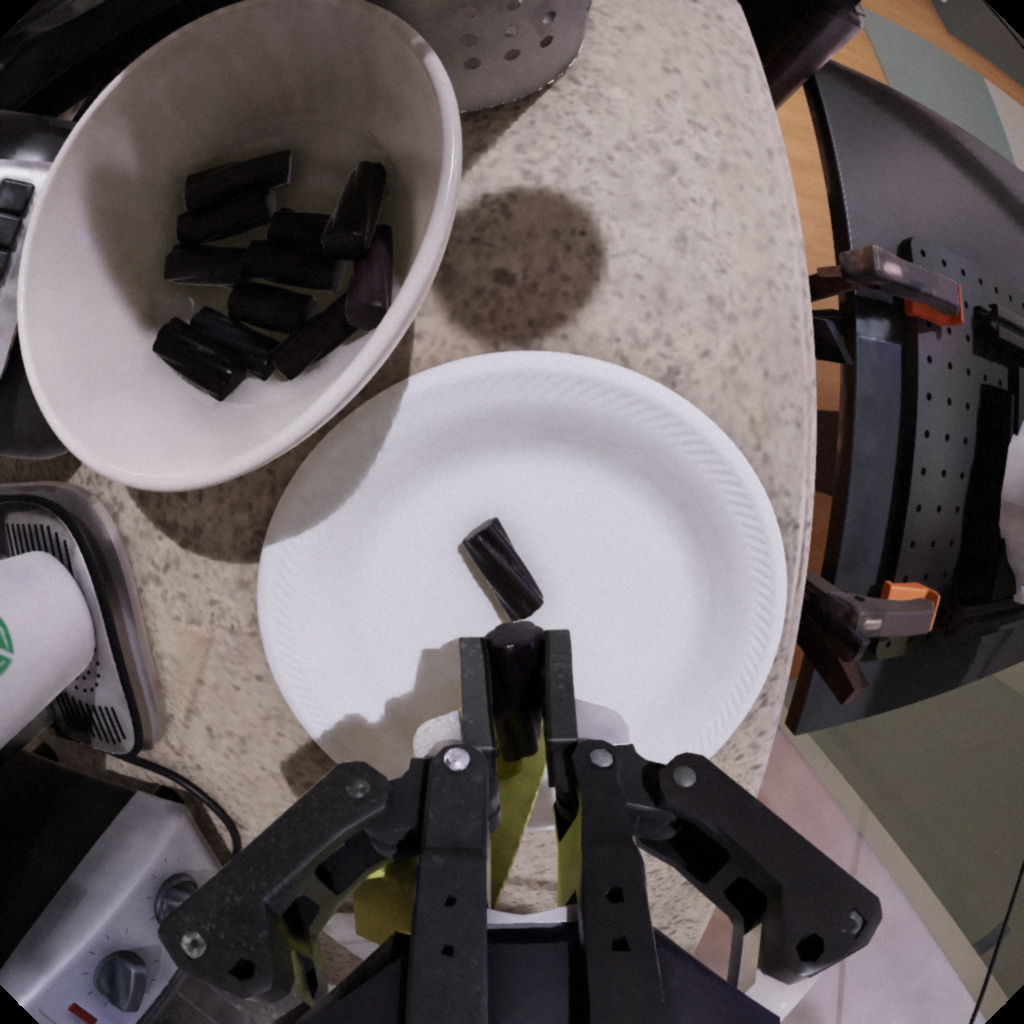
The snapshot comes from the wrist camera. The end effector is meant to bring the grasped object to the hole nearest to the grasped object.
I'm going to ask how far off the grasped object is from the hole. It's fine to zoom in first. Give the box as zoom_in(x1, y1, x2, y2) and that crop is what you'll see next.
zoom_in(400, 600, 630, 830)
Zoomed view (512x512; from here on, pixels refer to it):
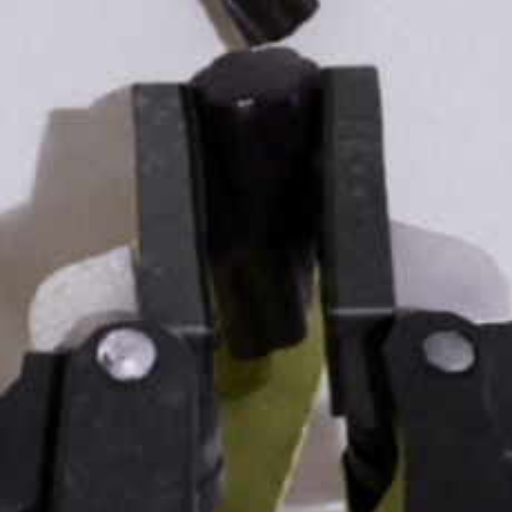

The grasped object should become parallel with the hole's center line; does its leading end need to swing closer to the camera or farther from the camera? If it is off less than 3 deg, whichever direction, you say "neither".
neither

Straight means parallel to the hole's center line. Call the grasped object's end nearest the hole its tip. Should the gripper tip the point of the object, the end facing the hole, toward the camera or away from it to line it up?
Toward the camera

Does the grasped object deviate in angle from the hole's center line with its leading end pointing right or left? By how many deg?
12 deg right

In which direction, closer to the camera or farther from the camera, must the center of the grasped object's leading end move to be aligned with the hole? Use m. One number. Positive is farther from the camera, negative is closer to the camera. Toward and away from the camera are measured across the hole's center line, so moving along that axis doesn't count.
-0.002

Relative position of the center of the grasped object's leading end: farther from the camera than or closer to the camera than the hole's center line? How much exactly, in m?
0.002 m farther

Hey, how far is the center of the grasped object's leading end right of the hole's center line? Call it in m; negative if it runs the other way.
0.005

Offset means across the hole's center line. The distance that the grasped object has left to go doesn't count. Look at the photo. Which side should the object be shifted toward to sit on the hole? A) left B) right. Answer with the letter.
A

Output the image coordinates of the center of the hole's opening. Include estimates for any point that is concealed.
(209, 357)

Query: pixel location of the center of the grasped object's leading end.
(256, 329)

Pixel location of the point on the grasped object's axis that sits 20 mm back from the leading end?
(252, 215)

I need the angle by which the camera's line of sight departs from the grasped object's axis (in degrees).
49

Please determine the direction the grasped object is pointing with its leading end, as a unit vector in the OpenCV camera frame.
[0.03, 0.98, 0.22]

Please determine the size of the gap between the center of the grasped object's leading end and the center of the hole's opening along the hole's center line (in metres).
0.006

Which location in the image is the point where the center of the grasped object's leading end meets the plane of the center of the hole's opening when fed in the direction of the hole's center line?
(249, 358)
